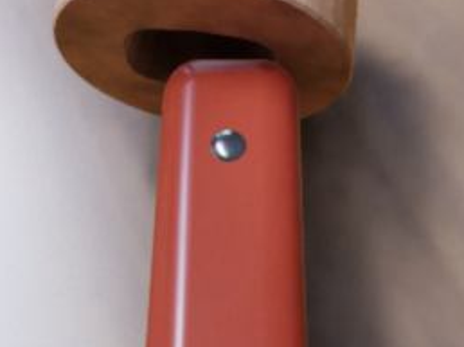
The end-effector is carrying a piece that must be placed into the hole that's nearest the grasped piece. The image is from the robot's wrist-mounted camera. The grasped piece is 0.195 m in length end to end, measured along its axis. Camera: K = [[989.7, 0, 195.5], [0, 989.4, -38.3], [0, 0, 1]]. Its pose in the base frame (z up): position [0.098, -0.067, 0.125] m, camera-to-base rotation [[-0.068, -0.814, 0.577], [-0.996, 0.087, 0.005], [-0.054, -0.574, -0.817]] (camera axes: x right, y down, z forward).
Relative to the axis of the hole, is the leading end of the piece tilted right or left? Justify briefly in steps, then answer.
Leading end at (231, 71)
30 mm back along its center line: (227, 299)
If it were straight, that would be at (196, 303)
The difference has a component of 28.6 px right
At about 8.97 px/mm, that's 28.6 / 8.97 = 3.2 mm
Its rear end leans asin(3.2 / 30) = 6° that way, so its leading end points left
Final answer: left
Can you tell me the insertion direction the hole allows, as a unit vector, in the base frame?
[0.98, -0.22, 0.00]
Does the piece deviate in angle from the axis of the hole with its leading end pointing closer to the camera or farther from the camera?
farther
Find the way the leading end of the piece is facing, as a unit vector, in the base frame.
[0.99, -0.10, -0.08]
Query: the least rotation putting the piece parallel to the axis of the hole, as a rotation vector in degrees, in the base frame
[-1, -4, -7]
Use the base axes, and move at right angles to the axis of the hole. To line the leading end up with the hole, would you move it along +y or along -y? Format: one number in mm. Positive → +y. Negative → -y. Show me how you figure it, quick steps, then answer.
Move right ≈ -4.3 mm, along [-0.22, -0.97, -0.12]
Move farther from the camera ≈ 0.8 mm, along [0.03, 0.11, -0.99]
y: -4.3 × -0.97 + 0.8 × 0.11 = 4.3 mm
Final answer: 4.3
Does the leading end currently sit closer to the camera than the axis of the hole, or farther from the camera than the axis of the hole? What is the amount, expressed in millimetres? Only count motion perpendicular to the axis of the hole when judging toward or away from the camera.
closer, 0.8 mm
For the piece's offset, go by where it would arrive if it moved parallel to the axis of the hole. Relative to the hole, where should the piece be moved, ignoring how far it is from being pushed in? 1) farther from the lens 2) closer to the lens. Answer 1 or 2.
1
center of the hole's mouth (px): (200, 60)
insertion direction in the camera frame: [0.15, -0.81, 0.56]
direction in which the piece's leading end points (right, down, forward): [0.04, -0.77, 0.64]
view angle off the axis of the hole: 61°
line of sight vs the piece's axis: 57°
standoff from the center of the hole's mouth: 1.3 mm
